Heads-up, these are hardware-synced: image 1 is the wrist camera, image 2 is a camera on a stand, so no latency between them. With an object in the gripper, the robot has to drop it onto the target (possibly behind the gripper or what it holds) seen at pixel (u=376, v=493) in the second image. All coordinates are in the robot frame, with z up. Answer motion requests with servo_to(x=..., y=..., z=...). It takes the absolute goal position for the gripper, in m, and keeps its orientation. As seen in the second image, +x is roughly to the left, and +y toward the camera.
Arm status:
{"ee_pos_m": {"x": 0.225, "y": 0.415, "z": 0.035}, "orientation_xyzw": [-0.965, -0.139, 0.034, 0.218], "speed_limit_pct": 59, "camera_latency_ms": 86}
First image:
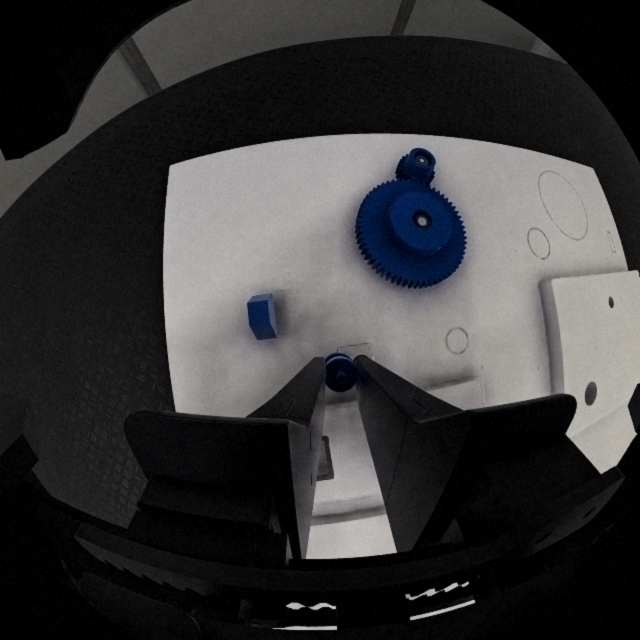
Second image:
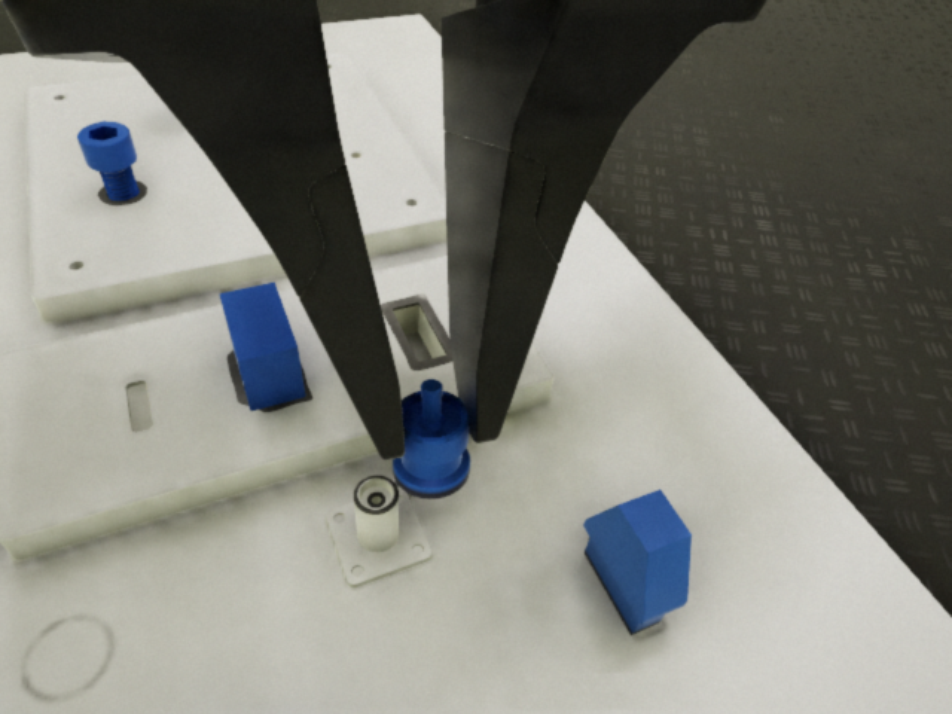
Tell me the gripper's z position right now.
0.035

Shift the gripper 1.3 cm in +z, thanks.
servo_to(x=0.225, y=0.415, z=0.048)
